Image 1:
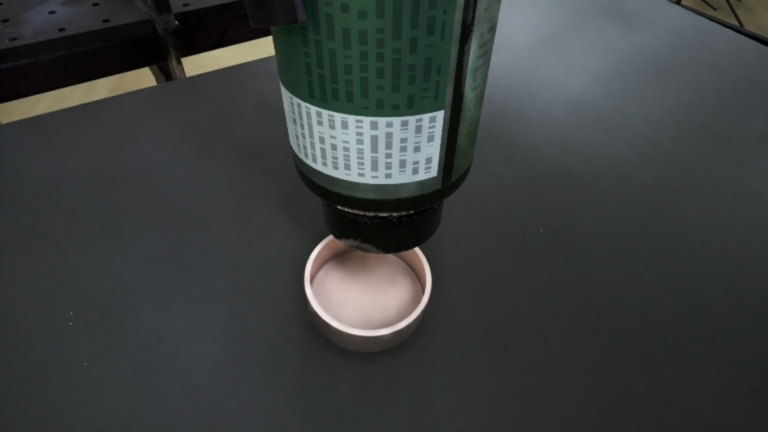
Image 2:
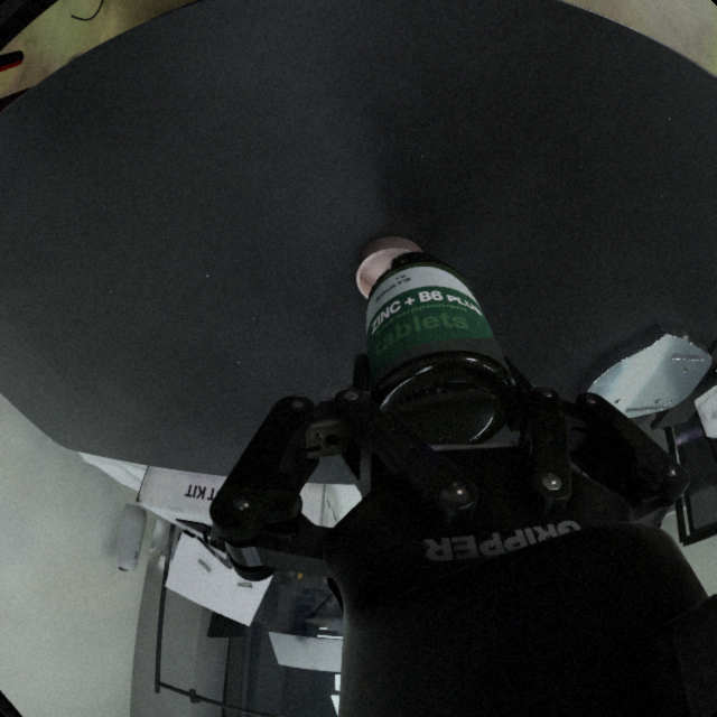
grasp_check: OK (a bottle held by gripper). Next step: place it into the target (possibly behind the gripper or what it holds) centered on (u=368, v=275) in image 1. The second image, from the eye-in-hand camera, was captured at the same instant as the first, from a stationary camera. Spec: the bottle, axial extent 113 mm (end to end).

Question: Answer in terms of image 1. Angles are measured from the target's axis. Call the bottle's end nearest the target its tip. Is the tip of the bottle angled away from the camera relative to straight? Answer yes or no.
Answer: no
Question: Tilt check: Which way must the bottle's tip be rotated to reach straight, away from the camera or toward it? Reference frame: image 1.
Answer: The tip must be rotated 8° away from the camera.
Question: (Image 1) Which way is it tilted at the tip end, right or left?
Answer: right
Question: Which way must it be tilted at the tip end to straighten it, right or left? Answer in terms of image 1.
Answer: left
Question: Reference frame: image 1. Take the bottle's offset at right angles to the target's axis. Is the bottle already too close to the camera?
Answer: No
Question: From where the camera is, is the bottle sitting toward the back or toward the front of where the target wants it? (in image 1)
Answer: back
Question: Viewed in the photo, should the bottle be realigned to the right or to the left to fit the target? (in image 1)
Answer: Left
